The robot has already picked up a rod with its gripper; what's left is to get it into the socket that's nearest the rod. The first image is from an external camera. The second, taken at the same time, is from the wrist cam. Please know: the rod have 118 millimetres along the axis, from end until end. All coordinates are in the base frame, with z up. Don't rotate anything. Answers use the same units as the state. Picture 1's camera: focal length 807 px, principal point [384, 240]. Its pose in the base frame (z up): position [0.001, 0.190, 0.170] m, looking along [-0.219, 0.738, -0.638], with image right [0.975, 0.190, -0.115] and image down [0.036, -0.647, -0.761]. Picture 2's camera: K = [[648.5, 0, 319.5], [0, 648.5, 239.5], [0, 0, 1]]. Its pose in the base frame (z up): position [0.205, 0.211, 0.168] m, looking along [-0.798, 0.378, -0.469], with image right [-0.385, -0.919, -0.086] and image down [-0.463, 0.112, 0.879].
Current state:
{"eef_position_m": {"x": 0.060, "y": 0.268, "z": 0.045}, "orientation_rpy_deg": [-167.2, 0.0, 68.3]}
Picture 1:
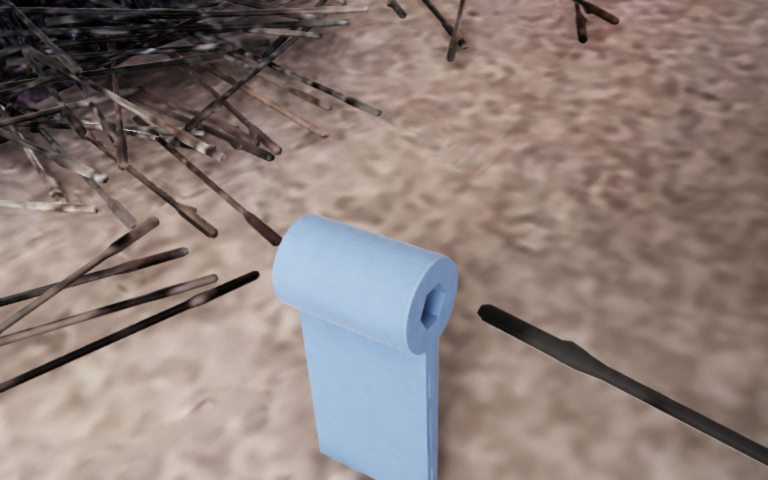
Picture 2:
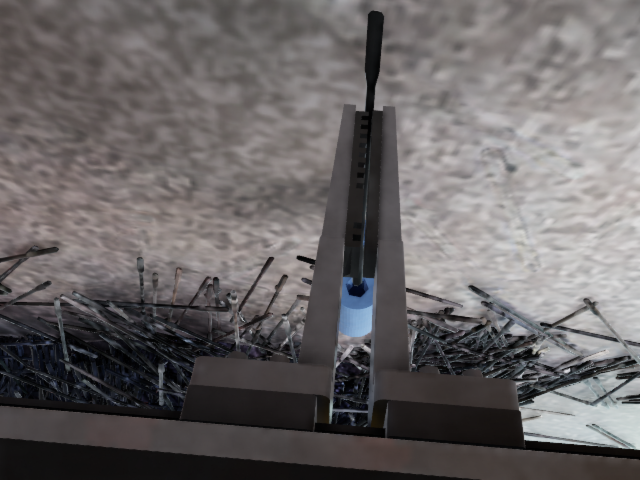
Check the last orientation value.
[-167.2, 0.0, 68.3]
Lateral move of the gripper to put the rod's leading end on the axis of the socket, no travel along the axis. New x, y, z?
{"x": 0.060, "y": 0.268, "z": 0.041}
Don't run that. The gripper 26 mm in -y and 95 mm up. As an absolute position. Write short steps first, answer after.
Now at {"x": 0.060, "y": 0.268, "z": 0.045}
Move by {"x": 0.000, "y": -0.026, "z": 0.095}
x: 0.060 + 0.000 = 0.060
y: 0.268 - 0.026 = 0.242
z: 0.045 + 0.095 = 0.140
Answer: {"x": 0.060, "y": 0.242, "z": 0.140}
